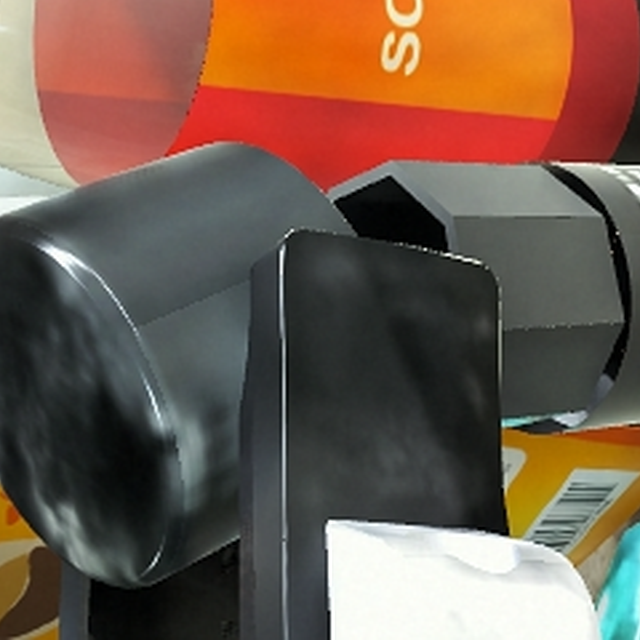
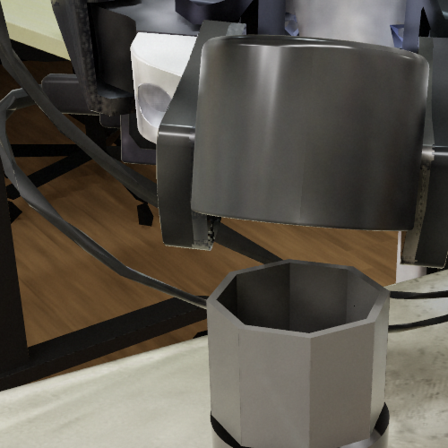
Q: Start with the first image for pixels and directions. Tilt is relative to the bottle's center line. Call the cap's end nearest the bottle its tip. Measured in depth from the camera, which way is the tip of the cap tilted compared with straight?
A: Away from the camera
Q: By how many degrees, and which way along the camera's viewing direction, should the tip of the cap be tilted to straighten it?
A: 4° toward the camera
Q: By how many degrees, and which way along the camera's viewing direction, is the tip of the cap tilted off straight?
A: 4° away from the camera
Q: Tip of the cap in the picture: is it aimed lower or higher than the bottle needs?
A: higher
